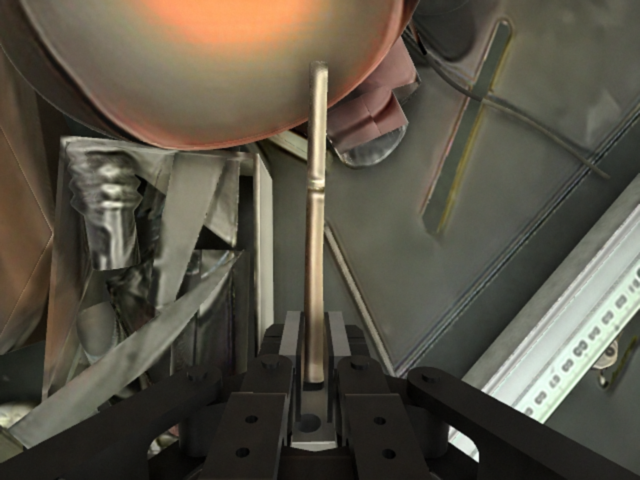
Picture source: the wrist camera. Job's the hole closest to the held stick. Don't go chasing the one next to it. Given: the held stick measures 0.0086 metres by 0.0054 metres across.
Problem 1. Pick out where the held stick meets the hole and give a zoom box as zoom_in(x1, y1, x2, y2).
zoom_in(270, 290, 380, 400)
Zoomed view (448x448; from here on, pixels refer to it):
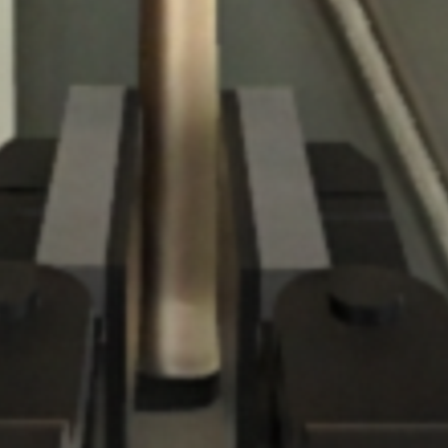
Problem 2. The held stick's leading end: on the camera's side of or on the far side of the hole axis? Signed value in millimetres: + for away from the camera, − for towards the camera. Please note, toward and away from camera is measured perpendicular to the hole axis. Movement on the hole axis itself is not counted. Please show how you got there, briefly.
Leading end at (177,364), hole at (157,380)
Gap along the axis ≈ 0.4 mm
Pushed straight in, it lands at (177,368)
Its miss has a component of 12.3 px away from the camera
Scale that way ≈ 6.52 px/mm
Offset = 12.3 / 6.52 = 1.9 mm
Answer: 1.9
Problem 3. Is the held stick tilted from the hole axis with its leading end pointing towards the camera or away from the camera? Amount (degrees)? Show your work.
If it were straight, the held stick would be seen about 54° from end-on
It's seen about 57° from end-on
Its back end leans 57 - 54 = 3° away from the camera, so its leading end points towards the camera
Answer: towards, 3°
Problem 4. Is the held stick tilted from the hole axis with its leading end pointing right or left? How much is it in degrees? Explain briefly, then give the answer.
Leading end at (177,364)
30 mm back along its center line: (181,74)
If it were straight, that would be at (173,80)
The difference has a component of 8.5 px right
At about 10.98 px/mm, that's 8.5 / 10.98 = 0.8 mm
Its back end leans asin(0.8 / 30) = 2° that way, so its leading end points left
Answer: left, 2°
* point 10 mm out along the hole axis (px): (155,288)
